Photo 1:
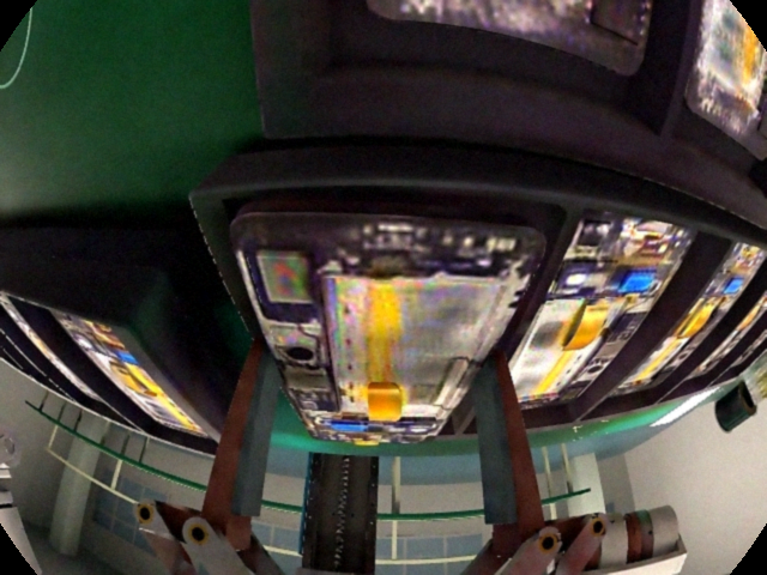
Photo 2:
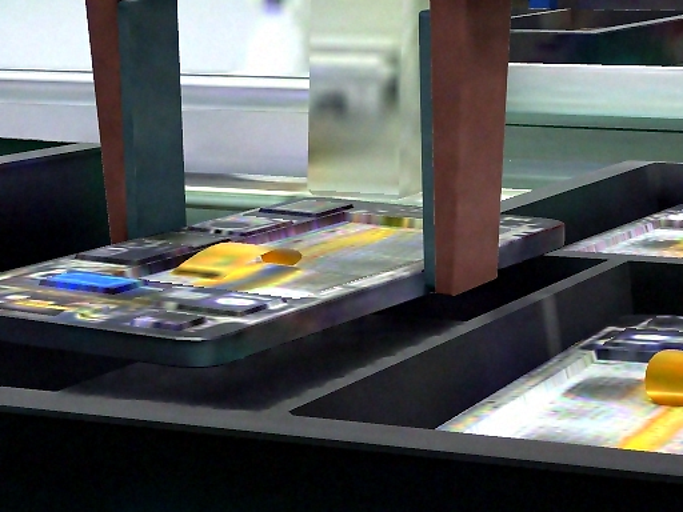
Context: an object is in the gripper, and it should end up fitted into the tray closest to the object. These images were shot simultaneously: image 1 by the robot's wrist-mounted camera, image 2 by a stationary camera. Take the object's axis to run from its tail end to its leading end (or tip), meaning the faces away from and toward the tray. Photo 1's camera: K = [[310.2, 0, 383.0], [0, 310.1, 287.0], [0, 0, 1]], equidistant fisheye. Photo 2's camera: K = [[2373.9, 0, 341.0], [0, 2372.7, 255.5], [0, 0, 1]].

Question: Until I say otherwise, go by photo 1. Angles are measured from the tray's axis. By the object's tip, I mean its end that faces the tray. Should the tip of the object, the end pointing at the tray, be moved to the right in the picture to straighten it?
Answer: Yes
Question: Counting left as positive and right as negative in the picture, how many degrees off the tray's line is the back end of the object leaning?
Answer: -1.6°
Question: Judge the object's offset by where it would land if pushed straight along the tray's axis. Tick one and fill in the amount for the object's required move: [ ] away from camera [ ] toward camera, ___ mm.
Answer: Away from camera, 7.3 mm
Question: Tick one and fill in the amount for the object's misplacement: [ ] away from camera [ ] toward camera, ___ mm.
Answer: Toward camera, 7.3 mm
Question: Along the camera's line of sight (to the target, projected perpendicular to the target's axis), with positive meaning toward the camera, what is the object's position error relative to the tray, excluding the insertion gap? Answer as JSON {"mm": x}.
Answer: {"mm": 7.3}
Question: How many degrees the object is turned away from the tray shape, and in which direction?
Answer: 3.5° clockwise
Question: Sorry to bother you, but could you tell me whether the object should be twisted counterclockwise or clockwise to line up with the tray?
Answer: Counterclockwise
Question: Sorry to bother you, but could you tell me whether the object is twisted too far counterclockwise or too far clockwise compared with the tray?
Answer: Clockwise
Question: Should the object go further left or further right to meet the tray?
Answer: right
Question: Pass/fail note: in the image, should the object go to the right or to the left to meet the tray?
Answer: To the right
